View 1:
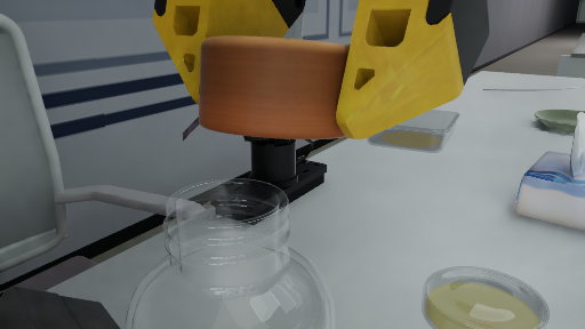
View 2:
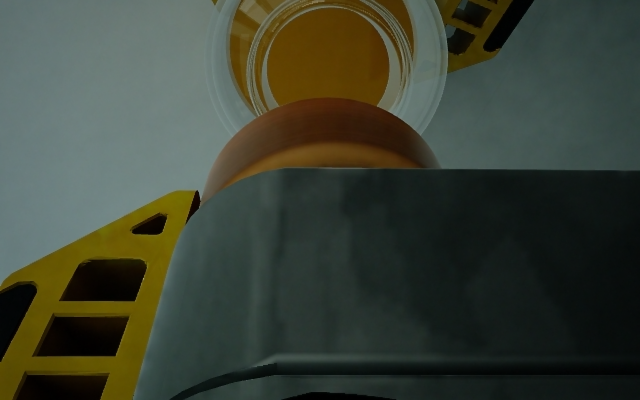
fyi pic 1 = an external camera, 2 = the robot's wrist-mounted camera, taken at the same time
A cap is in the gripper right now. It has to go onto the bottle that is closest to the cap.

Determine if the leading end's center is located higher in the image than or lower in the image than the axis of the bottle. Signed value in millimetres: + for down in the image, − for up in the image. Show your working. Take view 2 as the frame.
Leading end at (325, 212), bottle at (331, 80)
Gap along the axis ≈ 15.5 mm
Pushed straight on, it lands at (323, 191)
Its miss has a component of 111.1 px down in the image
Scale that way ≈ 4.49 px/mm
Offset = 111.1 / 4.49 = 24.7 mm
So: 24.7
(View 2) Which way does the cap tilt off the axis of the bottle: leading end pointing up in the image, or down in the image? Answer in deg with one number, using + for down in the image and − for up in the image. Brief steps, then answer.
Leading end at (325, 212)
10 mm back along its center line: (328, 236)
If it were straight, that would be at (327, 228)
The difference has a component of 7.8 px down in the image
At about 4.99 px/mm, that's 7.8 / 4.99 = 1.6 mm
Its rear end leans asin(1.6 / 10) = 9° that way, so its leading end points up in the image
So: -9
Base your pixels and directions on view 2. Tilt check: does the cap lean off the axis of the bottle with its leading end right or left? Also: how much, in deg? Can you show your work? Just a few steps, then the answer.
Leading end at (325, 212)
10 mm back along its center line: (328, 236)
If it were straight, that would be at (327, 228)
The difference has a component of 1.1 px right
At about 5.29 px/mm, that's 1.1 / 5.29 = 0.2 mm
Its rear end leans asin(0.2 / 10) = 1° that way, so its leading end points left
So: 1° left
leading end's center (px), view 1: (276, 129)
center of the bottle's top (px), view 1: (227, 198)
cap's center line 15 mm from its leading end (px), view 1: (278, 82)
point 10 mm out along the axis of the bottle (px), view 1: (226, 166)
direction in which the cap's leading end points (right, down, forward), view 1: [-0.06, 0.98, 0.18]
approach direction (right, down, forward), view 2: [-0.02, -0.29, 0.96]
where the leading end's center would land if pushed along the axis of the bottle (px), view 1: (276, 174)
